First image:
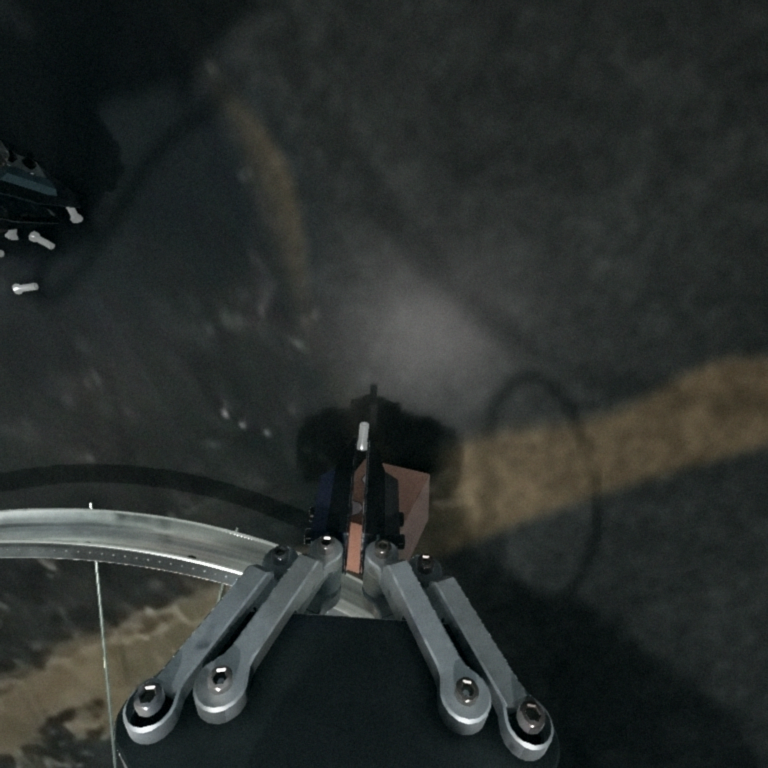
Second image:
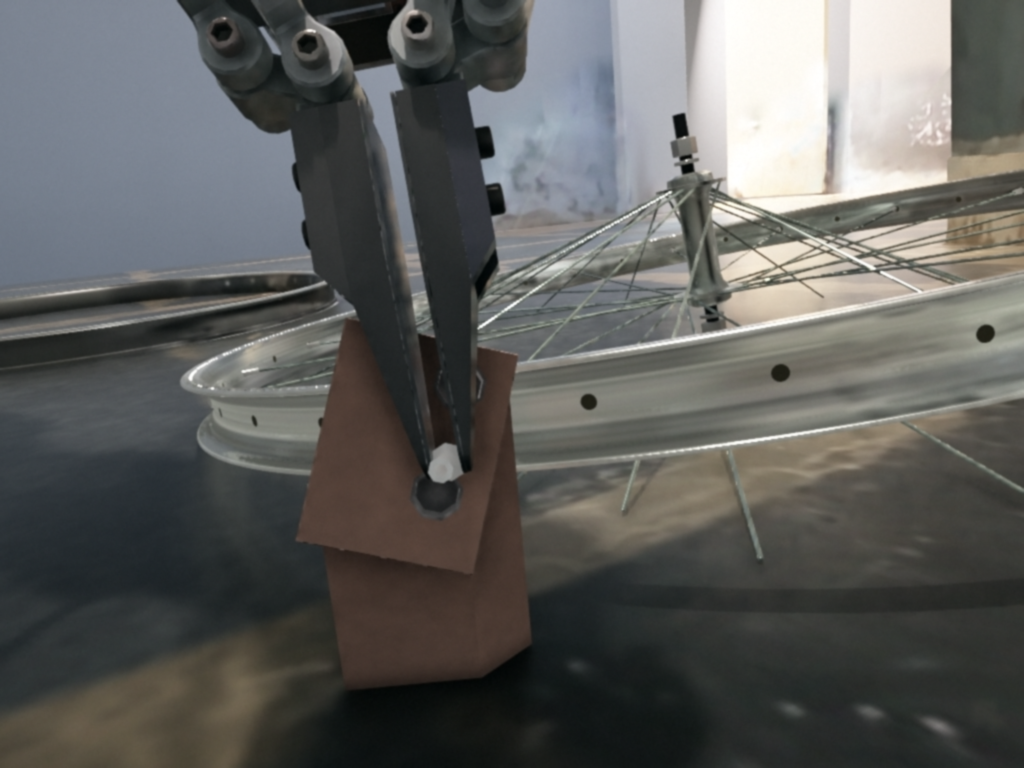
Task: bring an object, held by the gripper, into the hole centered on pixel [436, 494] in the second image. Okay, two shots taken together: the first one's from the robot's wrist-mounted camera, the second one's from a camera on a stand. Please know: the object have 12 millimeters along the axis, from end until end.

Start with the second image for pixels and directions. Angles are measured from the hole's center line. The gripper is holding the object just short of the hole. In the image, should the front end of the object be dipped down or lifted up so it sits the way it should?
down

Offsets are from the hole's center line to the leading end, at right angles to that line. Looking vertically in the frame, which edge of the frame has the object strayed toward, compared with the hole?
The top edge

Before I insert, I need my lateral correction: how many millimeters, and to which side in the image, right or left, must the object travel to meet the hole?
2 mm, left

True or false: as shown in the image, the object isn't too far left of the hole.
True

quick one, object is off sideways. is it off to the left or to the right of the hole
to the right

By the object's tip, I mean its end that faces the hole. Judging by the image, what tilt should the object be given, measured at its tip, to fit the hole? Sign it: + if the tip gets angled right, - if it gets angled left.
-7°

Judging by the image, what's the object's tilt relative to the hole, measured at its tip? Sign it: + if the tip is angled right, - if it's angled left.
7°

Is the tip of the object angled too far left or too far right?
Too far right
